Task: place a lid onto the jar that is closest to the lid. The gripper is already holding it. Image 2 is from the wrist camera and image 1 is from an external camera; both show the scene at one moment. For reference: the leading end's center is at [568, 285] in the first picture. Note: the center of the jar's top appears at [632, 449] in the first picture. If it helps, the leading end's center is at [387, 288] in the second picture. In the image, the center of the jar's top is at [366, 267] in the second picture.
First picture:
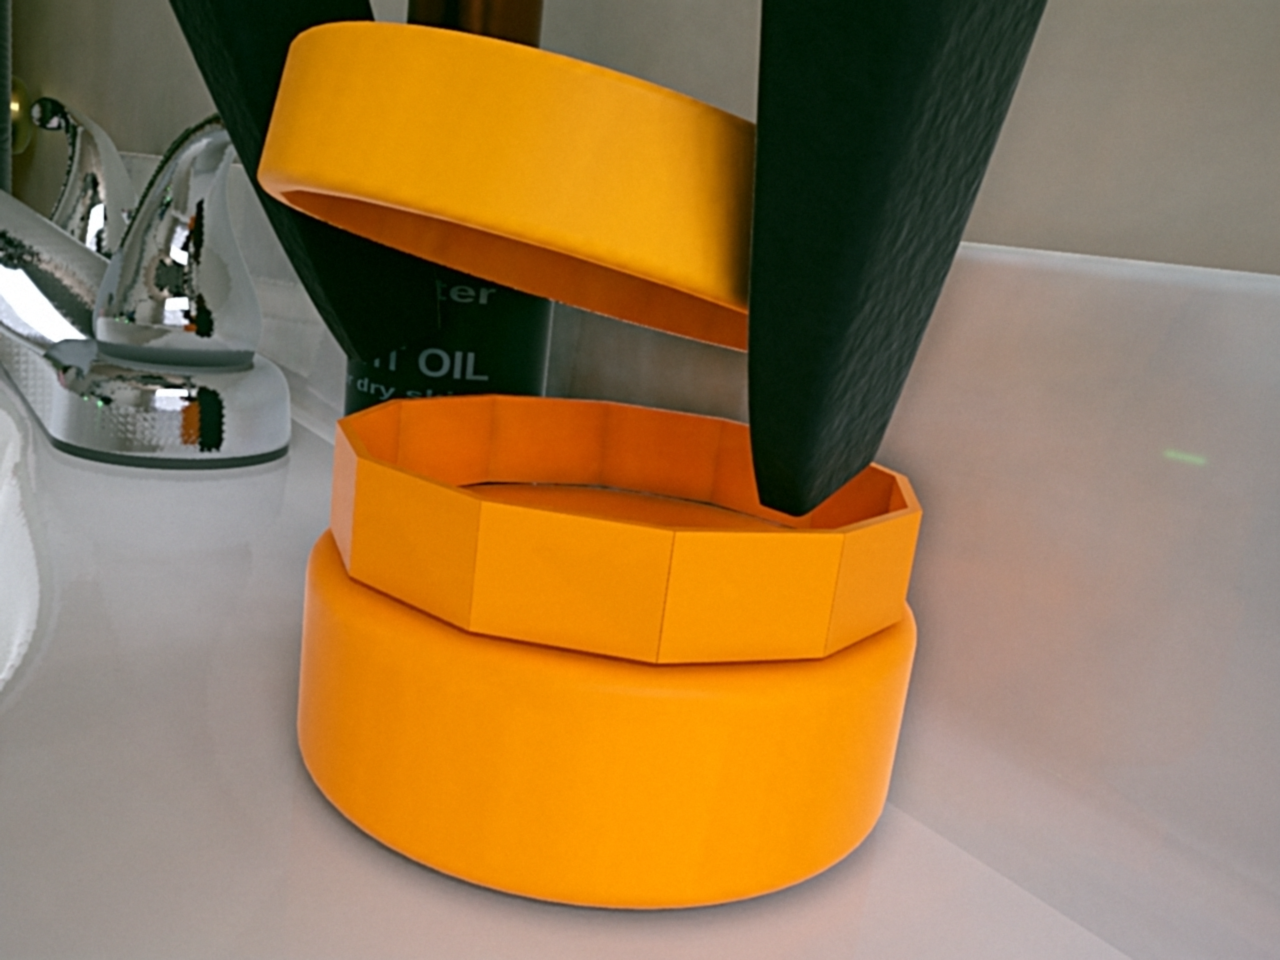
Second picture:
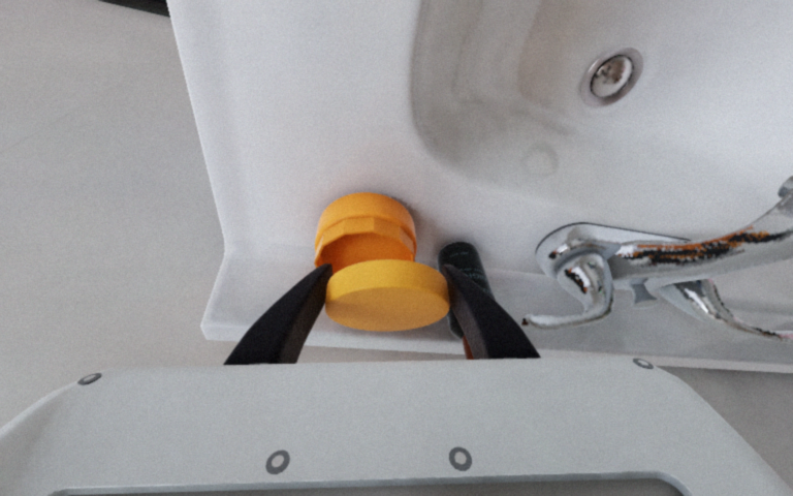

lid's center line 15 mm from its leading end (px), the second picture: [387, 311]
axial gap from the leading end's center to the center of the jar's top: 17.1 mm
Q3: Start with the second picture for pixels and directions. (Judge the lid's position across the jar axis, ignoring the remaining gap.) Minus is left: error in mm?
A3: 13.8 mm
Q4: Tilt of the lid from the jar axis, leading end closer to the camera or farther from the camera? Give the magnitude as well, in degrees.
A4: closer, 12°
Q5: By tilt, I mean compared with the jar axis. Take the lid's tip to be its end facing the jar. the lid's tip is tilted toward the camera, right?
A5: yes
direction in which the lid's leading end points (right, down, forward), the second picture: [-0.03, -0.84, 0.54]
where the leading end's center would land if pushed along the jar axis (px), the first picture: [552, 423]
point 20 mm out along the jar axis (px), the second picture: [365, 292]
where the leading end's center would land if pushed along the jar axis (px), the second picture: [386, 267]
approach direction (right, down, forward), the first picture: [-0.13, 0.97, 0.22]
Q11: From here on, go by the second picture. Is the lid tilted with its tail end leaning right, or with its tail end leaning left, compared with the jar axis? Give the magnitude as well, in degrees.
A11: 0°
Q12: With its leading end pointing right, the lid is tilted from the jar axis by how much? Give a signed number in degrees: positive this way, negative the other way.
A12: 0
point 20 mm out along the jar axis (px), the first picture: [654, 275]
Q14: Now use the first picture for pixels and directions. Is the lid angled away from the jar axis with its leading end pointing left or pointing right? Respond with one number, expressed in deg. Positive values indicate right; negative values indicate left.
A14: -9
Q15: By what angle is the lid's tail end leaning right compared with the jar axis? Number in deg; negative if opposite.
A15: 9
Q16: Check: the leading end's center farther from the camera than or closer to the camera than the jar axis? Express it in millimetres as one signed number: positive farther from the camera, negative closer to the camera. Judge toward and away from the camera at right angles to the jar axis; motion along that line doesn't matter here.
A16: 9.7
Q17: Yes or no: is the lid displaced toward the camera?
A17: No
